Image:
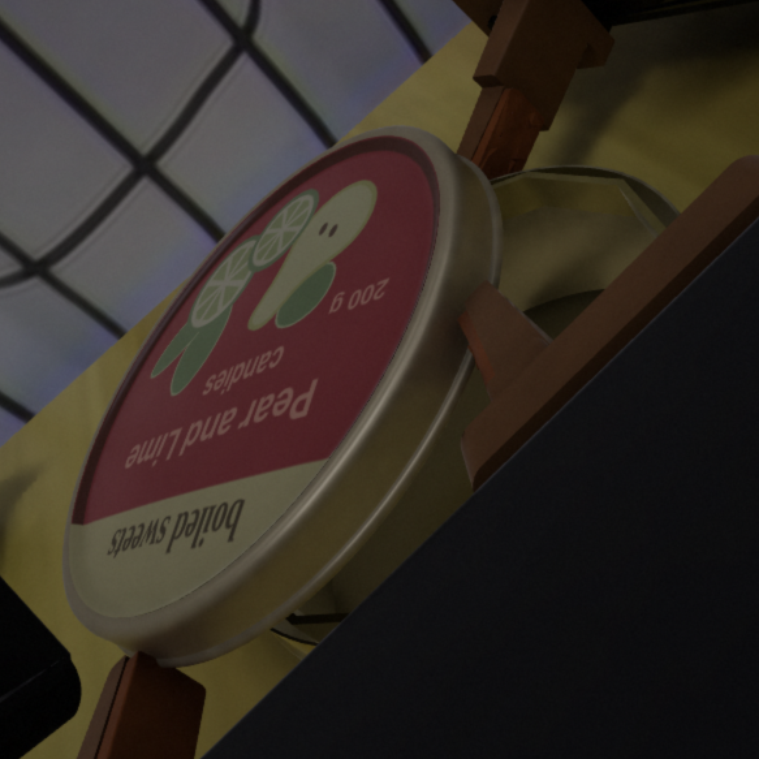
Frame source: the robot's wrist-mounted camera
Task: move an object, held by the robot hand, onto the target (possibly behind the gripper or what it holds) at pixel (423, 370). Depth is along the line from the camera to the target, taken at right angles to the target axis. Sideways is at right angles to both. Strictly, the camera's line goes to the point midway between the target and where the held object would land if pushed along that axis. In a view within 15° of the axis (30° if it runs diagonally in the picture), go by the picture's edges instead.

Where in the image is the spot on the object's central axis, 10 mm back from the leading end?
(235, 355)
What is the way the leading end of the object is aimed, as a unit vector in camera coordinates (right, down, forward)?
[0.68, 0.51, 0.52]
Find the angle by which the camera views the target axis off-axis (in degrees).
55
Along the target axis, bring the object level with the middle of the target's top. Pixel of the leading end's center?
(316, 416)
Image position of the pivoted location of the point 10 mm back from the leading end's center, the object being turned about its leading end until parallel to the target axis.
(241, 351)
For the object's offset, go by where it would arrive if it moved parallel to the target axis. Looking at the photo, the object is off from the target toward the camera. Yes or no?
No
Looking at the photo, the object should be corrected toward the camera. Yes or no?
Yes
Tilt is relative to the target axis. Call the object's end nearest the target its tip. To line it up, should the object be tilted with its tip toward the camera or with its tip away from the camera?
Tilt it 4° with its tip away from the camera.
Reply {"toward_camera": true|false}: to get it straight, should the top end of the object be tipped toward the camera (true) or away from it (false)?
{"toward_camera": true}
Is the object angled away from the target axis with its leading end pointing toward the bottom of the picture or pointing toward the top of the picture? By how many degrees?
7° up
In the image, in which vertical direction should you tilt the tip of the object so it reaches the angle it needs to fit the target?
Down
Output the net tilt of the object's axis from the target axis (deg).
8
